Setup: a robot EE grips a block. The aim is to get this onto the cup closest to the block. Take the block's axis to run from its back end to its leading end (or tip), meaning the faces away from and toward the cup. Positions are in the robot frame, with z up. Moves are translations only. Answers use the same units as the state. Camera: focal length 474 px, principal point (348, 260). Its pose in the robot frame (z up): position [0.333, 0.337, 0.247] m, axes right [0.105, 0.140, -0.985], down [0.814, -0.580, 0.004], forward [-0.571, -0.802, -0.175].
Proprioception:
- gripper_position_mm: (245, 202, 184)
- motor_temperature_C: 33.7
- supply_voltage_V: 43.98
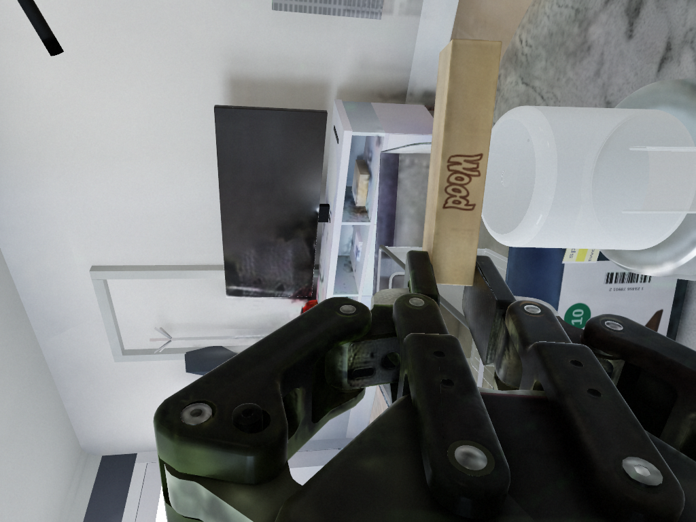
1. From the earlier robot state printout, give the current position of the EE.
(245, 202, 184)
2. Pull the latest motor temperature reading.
33.7 C
